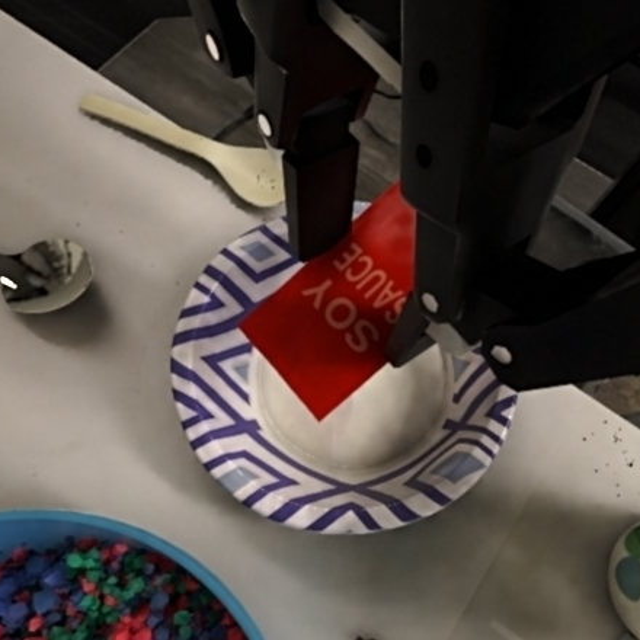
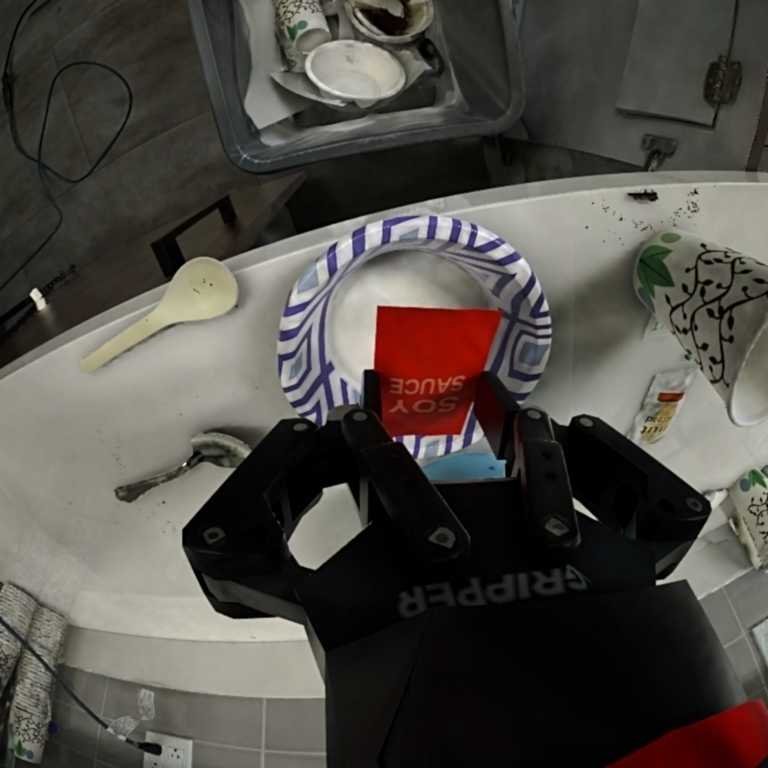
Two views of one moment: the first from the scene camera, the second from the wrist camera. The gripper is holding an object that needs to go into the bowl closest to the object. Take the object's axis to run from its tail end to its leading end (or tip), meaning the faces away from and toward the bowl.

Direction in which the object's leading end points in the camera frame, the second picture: [-0.04, -0.78, 0.63]
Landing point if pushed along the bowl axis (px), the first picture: [368, 330]
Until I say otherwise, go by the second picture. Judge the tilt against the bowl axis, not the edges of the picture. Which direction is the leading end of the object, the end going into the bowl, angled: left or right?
right
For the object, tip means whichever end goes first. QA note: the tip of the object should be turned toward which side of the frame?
Left
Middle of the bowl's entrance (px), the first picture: [352, 351]
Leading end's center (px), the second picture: [426, 383]
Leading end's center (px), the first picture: [369, 294]
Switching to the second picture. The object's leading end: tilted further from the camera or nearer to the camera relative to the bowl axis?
Nearer
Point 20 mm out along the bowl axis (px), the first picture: [350, 334]
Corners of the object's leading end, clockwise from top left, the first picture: [238, 325], [422, 162], [514, 258], [315, 426]
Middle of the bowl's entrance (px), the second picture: [420, 361]
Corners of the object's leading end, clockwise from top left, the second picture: [376, 304], [505, 308], [459, 434], [369, 435]
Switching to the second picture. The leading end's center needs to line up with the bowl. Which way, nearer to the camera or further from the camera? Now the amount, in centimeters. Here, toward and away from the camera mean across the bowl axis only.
Further, 1.17 cm
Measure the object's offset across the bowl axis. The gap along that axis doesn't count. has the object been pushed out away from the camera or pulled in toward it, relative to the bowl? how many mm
pulled in toward the camera, 11.7 mm
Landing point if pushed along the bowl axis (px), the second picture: [416, 342]
